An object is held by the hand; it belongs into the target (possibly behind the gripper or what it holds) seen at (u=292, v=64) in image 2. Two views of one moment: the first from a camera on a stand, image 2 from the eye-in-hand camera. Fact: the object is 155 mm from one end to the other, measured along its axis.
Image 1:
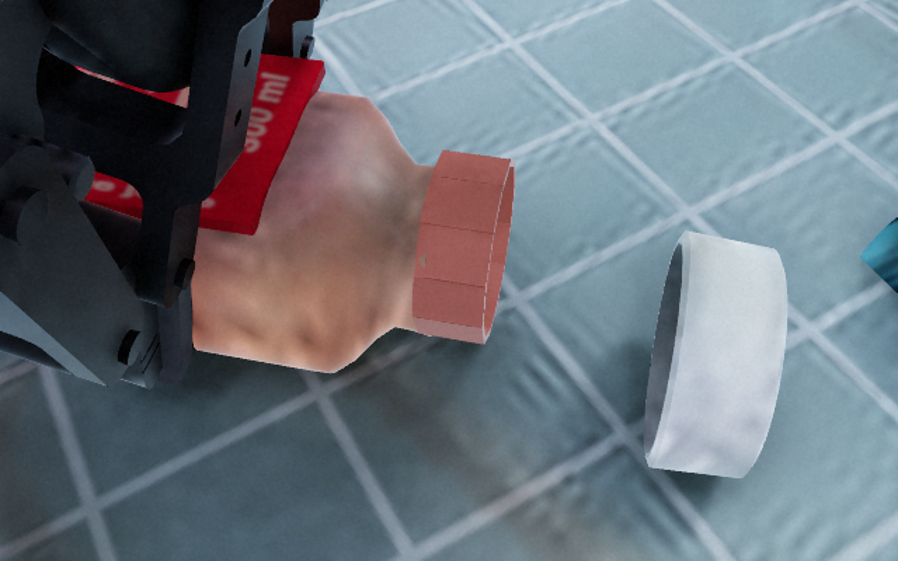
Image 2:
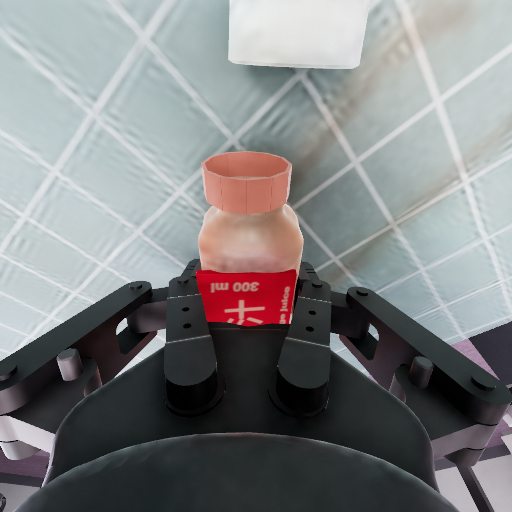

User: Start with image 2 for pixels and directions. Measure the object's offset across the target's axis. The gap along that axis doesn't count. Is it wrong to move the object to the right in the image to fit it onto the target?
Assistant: No

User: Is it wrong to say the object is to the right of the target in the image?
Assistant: Yes

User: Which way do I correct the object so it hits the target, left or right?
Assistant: right

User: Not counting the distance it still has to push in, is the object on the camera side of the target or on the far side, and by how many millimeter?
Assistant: On the camera side, 3 mm.

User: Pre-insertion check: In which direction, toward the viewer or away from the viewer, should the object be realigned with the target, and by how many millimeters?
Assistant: Away from the viewer, 3 mm

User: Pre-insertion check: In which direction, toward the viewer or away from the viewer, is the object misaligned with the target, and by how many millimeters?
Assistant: Toward the viewer, 3 mm
